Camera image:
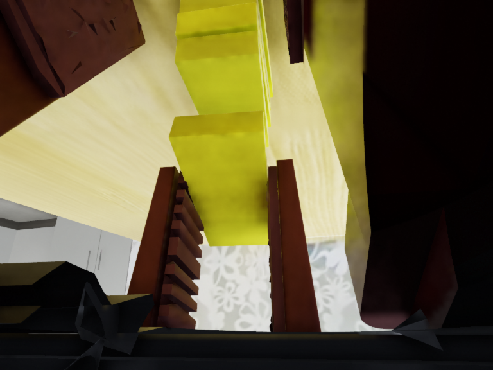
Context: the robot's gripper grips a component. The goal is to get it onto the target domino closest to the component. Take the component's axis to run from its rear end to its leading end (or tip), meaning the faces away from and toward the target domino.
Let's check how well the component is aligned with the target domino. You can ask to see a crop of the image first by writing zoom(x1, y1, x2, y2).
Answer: zoom(100, 10, 370, 280)
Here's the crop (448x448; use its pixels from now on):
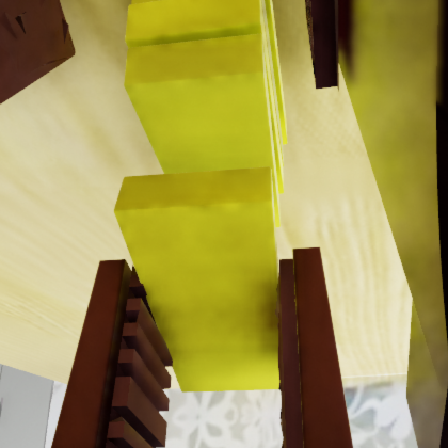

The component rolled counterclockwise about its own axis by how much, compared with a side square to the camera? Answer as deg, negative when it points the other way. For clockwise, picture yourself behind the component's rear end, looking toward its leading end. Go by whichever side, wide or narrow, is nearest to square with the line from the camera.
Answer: 11

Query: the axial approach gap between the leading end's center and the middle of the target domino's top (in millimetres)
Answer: 21.6 mm

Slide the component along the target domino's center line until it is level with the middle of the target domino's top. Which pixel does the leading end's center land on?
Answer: [220, 173]

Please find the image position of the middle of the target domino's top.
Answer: [218, 172]

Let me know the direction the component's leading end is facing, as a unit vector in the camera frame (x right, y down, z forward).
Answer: [0.03, -0.75, 0.66]

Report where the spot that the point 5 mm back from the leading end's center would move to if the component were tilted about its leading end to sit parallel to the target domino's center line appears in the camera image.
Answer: [218, 311]

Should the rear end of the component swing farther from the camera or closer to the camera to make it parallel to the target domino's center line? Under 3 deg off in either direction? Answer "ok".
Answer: farther

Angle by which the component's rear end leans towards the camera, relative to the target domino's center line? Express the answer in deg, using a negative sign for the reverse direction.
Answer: 20

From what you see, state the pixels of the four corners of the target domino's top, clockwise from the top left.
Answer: [120, 85], [264, 70], [281, 228], [190, 234]

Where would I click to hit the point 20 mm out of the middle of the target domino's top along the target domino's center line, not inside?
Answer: [217, 273]

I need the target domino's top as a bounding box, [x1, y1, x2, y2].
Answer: [120, 70, 281, 234]

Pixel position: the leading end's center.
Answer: [219, 283]
